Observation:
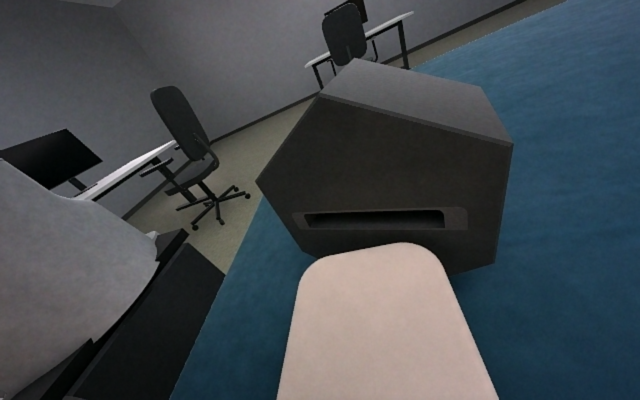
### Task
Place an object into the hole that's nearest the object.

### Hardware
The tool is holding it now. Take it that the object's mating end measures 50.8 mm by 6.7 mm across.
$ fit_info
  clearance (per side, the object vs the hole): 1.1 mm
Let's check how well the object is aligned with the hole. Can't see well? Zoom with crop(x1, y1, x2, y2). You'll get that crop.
crop(270, 130, 540, 400)
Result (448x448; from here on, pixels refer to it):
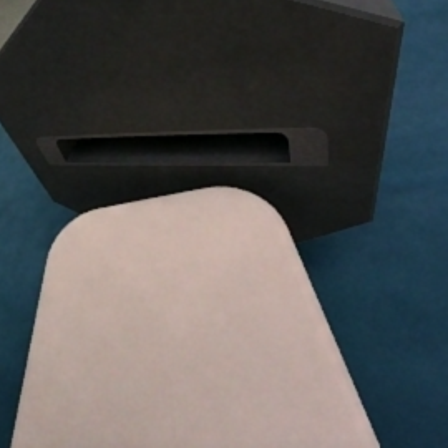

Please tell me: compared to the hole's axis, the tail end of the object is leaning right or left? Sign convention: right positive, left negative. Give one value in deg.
+13

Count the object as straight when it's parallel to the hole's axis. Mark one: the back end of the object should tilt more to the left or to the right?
left

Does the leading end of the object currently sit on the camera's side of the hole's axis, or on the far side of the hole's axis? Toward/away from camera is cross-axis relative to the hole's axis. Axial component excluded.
far side

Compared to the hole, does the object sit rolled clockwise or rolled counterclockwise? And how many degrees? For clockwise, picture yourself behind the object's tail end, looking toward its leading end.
counterclockwise, 2 deg

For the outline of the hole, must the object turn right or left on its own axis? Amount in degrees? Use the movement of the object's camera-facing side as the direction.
right, 2 deg

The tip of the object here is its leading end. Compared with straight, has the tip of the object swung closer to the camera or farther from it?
farther

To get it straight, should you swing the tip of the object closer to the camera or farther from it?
closer
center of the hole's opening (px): (156, 149)
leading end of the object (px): (152, 203)
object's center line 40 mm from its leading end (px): (168, 420)
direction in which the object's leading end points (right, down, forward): [0.10, -0.60, 0.79]
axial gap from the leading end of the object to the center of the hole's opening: 7.1 mm
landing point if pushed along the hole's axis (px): (158, 180)
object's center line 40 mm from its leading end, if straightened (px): (104, 409)
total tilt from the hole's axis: 15 deg
